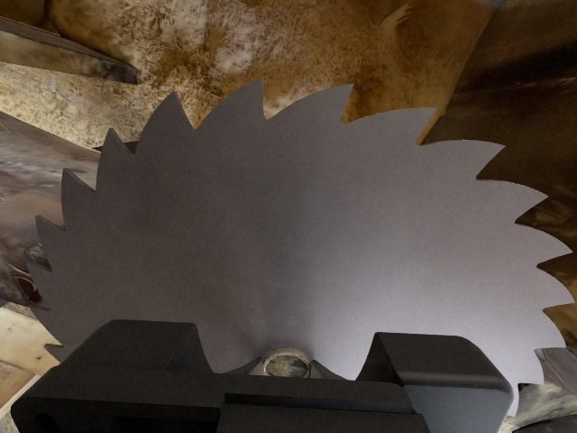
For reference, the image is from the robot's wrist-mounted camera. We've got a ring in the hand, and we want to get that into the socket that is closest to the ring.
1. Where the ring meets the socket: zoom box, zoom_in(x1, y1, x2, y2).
zoom_in(230, 330, 330, 430)
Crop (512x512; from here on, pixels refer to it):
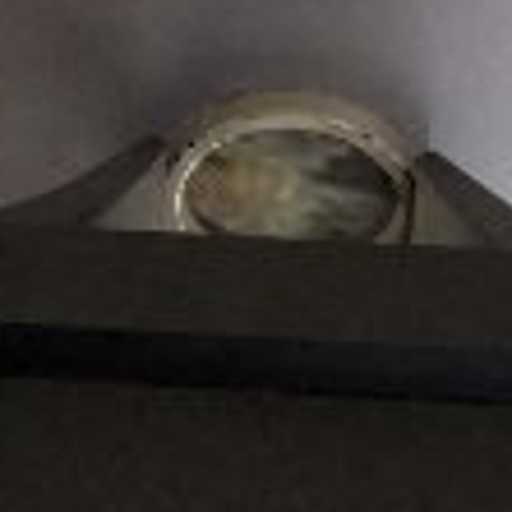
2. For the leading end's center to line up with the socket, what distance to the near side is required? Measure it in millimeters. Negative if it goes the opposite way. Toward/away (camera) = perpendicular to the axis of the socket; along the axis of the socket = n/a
-2
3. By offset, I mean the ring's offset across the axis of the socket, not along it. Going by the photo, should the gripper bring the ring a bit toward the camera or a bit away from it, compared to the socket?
A bit away from the camera, 2 mm.
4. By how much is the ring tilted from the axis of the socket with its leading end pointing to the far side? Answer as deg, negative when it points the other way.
4
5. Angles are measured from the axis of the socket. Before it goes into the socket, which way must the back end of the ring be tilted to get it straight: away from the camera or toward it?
The back end must be tilted 4° away from the camera.
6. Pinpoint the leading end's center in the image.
(291, 187)
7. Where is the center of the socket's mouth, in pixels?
(288, 178)
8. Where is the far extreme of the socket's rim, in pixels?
(284, 261)
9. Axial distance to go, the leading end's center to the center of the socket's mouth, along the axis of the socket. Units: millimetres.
2 mm
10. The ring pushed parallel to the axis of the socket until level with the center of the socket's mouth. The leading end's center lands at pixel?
(292, 168)
